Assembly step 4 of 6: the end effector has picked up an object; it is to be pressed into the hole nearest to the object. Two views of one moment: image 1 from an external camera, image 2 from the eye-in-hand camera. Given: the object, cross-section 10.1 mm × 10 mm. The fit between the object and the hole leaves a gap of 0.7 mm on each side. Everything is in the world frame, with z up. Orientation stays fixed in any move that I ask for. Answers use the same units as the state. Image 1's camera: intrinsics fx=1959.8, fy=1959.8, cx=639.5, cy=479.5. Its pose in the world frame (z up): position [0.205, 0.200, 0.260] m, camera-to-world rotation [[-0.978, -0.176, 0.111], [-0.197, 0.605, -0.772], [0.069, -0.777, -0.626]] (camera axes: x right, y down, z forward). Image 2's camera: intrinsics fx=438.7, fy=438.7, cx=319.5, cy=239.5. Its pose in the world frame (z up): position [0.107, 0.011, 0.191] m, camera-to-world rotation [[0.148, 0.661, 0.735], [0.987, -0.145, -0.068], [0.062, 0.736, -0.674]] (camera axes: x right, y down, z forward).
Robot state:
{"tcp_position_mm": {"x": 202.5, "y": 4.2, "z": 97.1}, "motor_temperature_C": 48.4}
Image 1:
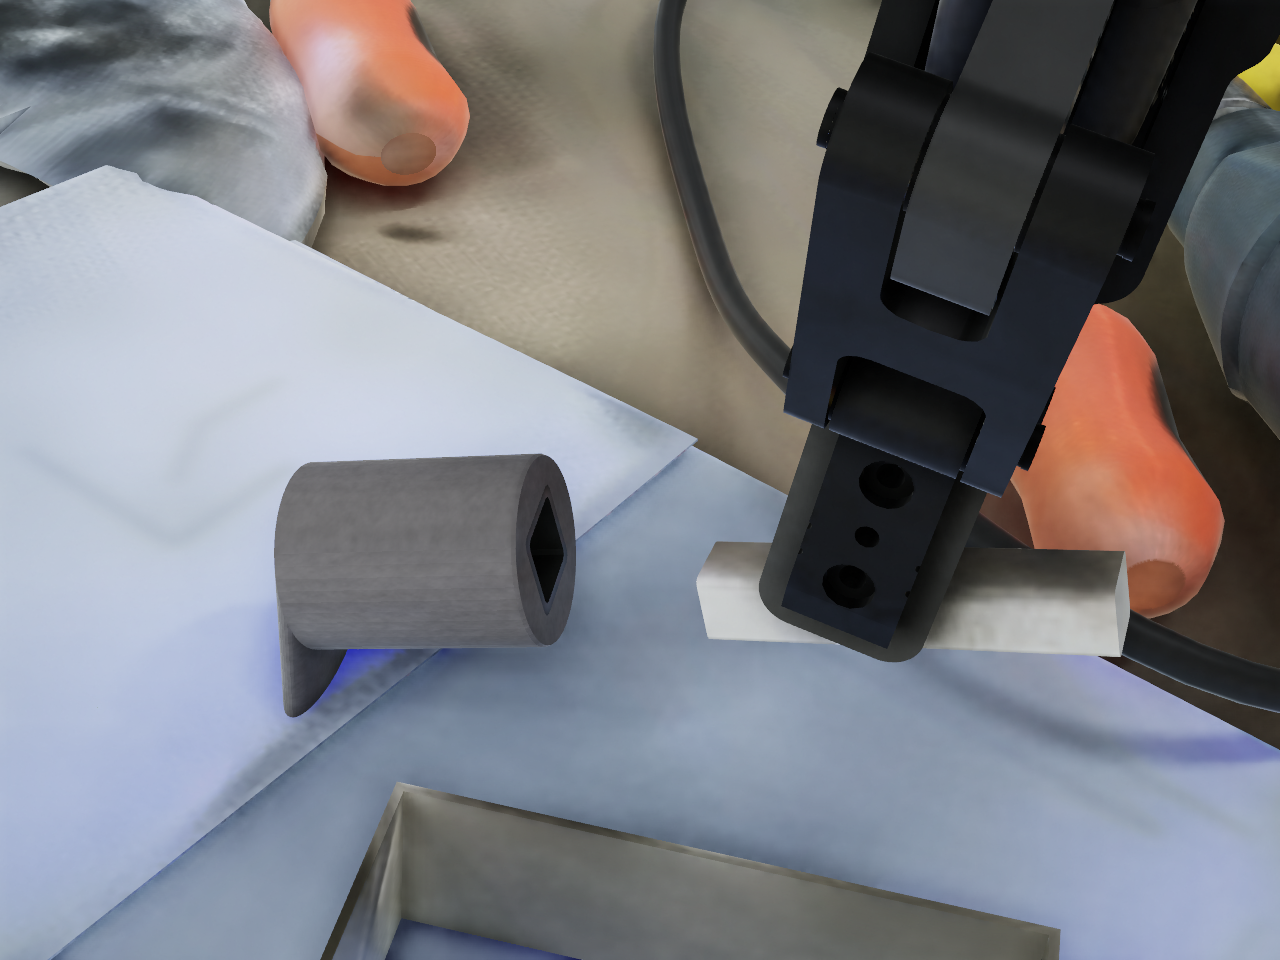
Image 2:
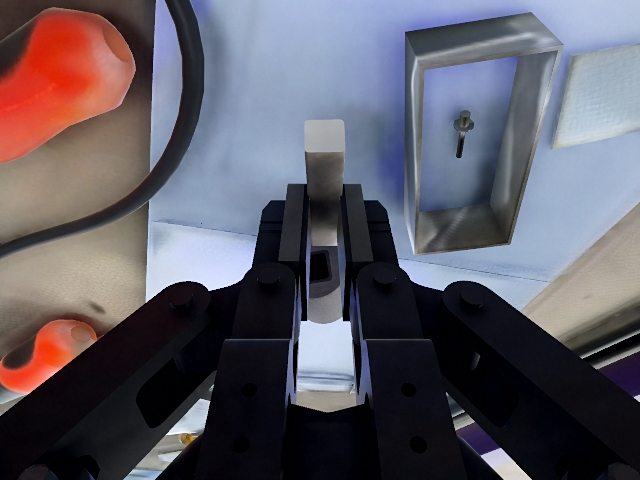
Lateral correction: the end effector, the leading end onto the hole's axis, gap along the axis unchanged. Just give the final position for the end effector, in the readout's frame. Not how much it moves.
{"x": 202.9, "y": -3.5, "z": 98.4}
